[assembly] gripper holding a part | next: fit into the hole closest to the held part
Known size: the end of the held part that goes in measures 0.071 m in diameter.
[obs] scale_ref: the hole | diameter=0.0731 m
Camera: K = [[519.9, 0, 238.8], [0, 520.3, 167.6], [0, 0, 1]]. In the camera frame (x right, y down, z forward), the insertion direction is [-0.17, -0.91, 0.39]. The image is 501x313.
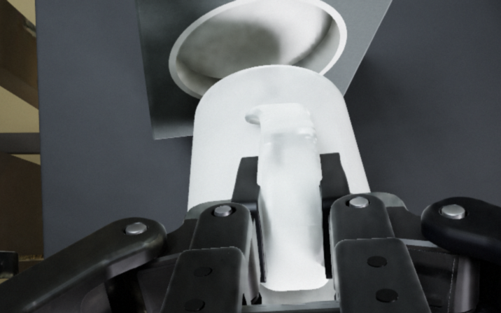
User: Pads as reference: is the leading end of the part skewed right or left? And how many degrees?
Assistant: 2° left

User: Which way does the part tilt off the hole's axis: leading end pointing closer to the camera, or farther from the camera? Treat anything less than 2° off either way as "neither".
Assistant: farther

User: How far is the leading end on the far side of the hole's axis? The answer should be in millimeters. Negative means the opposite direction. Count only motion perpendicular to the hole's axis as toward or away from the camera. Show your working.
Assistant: Leading end at (269, 114), hole at (258, 57)
Gap along the axis ≈ 17.7 mm
Pushed straight in, it lands at (262, 82)
Its miss has a component of 25.7 px farther from the camera
Scale that way ≈ 1.19 px/mm
Offset = 25.7 / 1.19 = 21.6 mm
Answer: 21.6

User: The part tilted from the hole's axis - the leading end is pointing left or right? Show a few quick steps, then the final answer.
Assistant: Leading end at (269, 114)
50 mm back along its center line: (278, 209)
If it were straight, that would be at (292, 215)
The difference has a component of 11.7 px left
At about 2.37 px/mm, that's 11.7 / 2.37 = 4.9 mm
Its tail end leans asin(4.9 / 50) = 6° that way, so its leading end points right
Answer: right
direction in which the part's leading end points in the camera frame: [-0.04, -0.84, 0.54]
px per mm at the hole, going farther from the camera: 1.3
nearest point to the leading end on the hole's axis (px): (266, 91)
